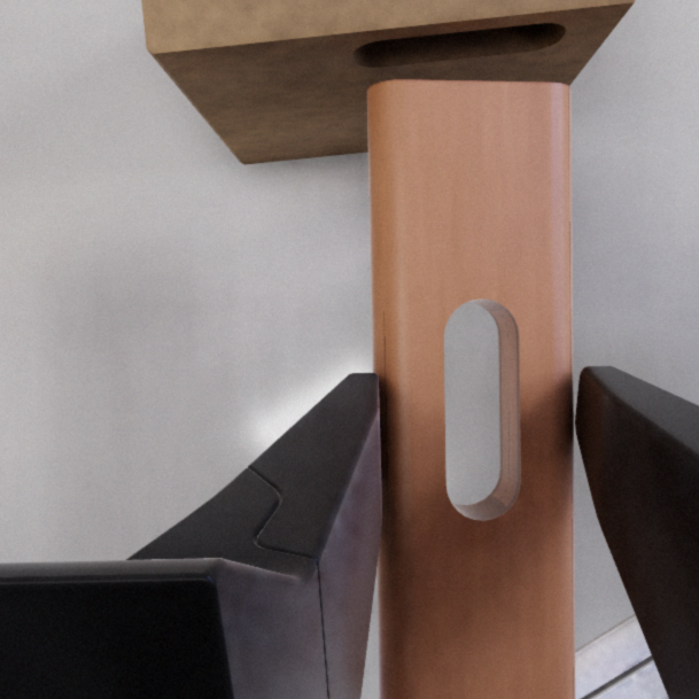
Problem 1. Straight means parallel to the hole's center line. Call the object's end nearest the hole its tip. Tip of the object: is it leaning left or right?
Right.
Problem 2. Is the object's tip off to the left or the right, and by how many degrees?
The right, 4°
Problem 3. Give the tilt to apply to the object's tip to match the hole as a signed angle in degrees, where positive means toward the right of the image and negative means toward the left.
-4°
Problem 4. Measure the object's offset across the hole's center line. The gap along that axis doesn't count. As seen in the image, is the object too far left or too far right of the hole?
Too far right
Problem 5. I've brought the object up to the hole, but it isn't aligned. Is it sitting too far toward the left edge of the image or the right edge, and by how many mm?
The right edge, 1.0 mm
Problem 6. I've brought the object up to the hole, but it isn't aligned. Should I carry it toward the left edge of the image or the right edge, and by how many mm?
The left edge, 1.0 mm
